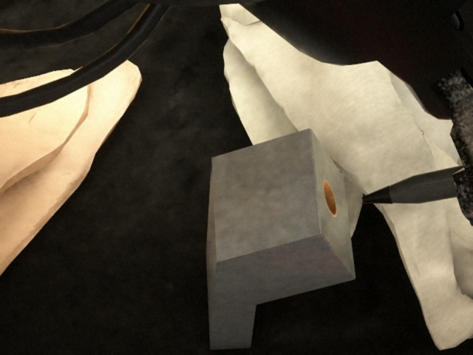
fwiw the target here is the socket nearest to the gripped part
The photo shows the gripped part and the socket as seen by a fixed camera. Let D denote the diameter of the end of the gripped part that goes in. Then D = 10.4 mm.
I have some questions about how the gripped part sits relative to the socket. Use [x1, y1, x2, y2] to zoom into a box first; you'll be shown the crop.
[303, 120, 473, 290]
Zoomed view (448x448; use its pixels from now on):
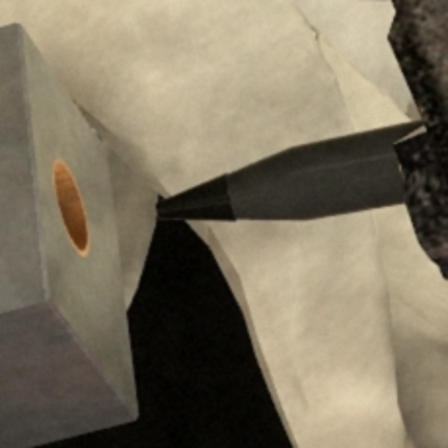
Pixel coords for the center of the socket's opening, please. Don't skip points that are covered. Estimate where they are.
(71, 207)
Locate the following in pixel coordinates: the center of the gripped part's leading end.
(157, 211)
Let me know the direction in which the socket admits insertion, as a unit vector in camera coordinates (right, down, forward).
[-0.91, 0.27, 0.31]
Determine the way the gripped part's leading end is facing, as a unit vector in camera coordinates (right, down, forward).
[-0.96, 0.19, 0.20]
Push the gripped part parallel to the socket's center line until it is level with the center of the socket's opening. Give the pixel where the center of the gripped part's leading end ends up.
(88, 230)
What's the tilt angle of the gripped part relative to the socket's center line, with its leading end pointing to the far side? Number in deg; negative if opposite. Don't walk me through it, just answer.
-7
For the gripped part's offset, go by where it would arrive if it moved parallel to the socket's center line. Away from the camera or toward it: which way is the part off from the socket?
away
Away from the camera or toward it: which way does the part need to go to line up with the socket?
toward
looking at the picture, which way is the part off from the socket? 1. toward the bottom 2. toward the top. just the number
1
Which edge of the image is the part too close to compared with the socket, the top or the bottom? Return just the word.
bottom
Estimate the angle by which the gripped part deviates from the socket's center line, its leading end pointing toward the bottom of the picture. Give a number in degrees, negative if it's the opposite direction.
-5
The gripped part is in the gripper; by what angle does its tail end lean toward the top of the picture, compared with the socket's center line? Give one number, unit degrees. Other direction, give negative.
-5
